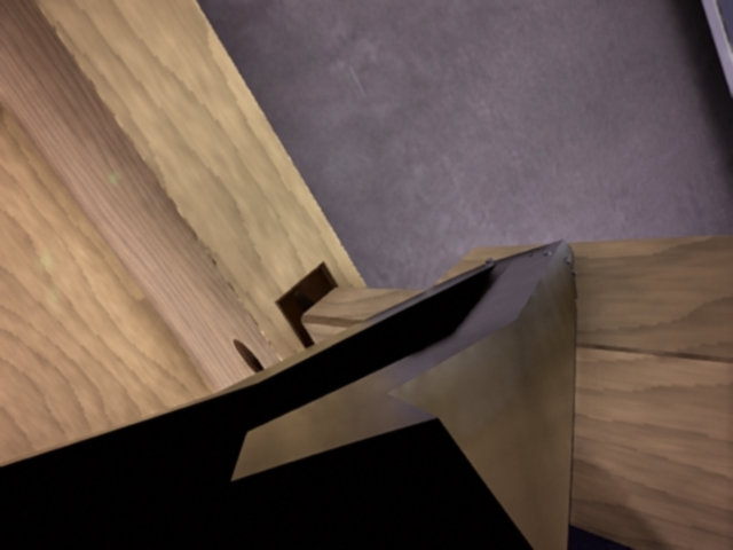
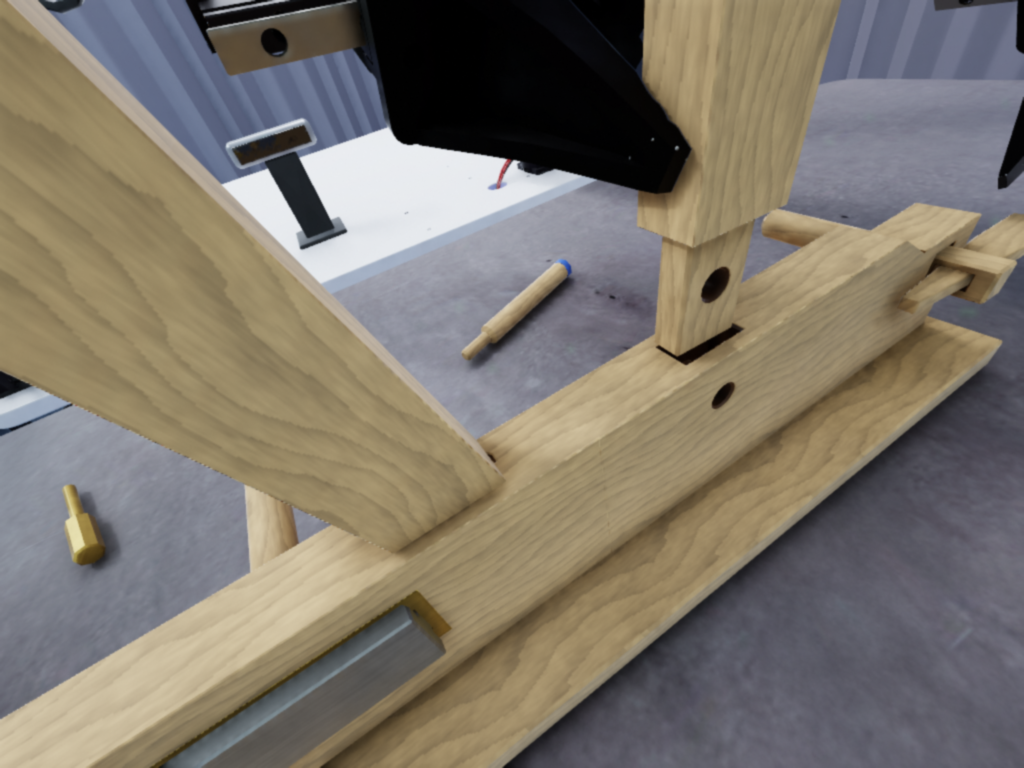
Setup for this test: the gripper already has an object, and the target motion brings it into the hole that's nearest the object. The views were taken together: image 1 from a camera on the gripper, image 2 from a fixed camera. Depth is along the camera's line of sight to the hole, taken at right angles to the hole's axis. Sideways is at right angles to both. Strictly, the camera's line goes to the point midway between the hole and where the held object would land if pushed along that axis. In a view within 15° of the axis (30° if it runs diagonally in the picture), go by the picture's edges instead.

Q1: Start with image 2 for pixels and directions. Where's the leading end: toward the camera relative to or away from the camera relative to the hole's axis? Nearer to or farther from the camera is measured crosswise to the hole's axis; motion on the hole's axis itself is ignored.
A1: Toward
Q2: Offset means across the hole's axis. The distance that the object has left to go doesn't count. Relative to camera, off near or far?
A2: Near
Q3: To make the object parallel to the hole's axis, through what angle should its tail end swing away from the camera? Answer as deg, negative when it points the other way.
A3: -1
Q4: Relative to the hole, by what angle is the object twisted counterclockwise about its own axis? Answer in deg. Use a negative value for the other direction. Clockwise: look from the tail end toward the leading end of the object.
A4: -1
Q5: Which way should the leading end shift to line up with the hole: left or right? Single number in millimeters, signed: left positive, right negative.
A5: -2.2
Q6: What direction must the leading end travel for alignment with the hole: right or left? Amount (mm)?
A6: Right, 2.2 mm
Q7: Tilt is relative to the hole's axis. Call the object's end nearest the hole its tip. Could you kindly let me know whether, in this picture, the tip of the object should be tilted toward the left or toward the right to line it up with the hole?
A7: The tip should be tilted toward the right.
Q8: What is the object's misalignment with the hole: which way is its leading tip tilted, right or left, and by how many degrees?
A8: Left, 2 degrees
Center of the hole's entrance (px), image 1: (333, 333)
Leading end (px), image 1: (347, 349)
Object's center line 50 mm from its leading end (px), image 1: (559, 384)
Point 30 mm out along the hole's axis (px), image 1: (437, 356)
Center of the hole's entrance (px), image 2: (699, 337)
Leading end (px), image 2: (692, 336)
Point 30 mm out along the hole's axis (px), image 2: (710, 245)
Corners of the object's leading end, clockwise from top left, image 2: (651, 343), (705, 314), (732, 328), (676, 359)
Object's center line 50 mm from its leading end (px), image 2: (719, 152)
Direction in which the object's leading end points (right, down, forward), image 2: [0.16, 0.73, 0.66]
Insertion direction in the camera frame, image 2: [0.21, 0.72, 0.66]
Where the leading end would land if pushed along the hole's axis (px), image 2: (691, 342)
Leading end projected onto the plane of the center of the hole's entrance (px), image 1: (340, 347)
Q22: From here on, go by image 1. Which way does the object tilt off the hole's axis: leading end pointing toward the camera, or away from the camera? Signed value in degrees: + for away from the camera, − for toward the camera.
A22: 1
